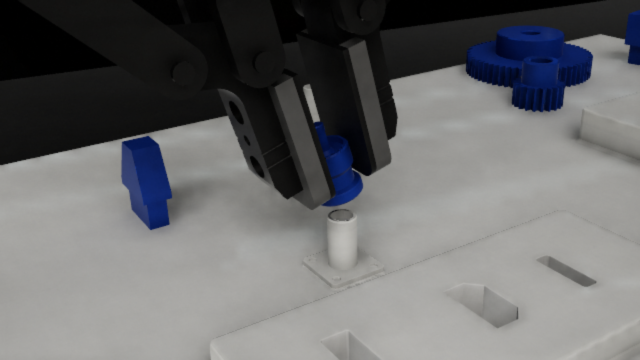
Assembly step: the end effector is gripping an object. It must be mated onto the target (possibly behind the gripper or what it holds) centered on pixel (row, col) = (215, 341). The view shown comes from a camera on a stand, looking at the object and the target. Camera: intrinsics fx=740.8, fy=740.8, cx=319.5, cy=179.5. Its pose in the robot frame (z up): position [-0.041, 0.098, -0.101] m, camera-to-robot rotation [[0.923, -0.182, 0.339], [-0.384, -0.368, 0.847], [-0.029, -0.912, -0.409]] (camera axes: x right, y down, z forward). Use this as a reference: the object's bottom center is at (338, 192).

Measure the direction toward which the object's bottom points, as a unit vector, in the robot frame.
[0.27, 0.00, -0.96]
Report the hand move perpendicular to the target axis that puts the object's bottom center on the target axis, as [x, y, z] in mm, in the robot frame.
[-0.1, -2.1, 0.0]
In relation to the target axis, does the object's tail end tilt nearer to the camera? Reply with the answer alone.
Yes
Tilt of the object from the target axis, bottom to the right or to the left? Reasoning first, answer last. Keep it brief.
Bottom at (338, 192)
20 mm back along its center line: (318, 129)
If it were straight, that would be at (337, 123)
The difference has a component of 19.1 px to the left
At about 3.81 px/mm, that's 19.1 / 3.81 = 5.0 mm
Its tail end leans asin(5.0 / 20) = 14° that way, so its bottom points to the right
Final answer: Right
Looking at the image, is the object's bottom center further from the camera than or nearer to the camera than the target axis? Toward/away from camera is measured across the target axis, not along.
Further
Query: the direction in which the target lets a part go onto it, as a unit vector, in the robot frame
[0.00, 0.00, -1.00]
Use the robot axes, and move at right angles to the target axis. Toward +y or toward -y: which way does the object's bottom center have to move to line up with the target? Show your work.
Move to the right ≈ 0.8 mm, along [0.92, -0.40, 0.00]
Move further from the camera ≈ -2.0 mm, along [0.40, 0.92, 0.00]
y: 0.8 × -0.4 + -2.0 × 0.92 = -2.2 mm
Final answer: -y
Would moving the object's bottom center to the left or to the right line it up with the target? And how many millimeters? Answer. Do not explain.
0.8 mm right
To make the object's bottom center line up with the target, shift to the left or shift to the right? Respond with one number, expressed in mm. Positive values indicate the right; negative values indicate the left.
0.8
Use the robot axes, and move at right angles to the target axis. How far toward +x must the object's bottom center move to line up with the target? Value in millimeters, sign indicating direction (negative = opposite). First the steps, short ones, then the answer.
Move to the right ≈ 0.8 mm, along [0.92, -0.40, 0.00]
Move further from the camera ≈ -2.0 mm, along [0.40, 0.92, 0.00]
x: 0.8 × 0.92 + -2.0 × 0.4 = -0.1 mm
Final answer: -0.1
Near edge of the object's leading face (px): (339, 206)
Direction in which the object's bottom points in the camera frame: [0.28, 0.83, 0.48]
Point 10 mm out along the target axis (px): (341, 182)
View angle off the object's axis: 60°
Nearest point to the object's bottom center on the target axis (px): (341, 195)
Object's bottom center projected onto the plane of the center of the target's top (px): (339, 212)
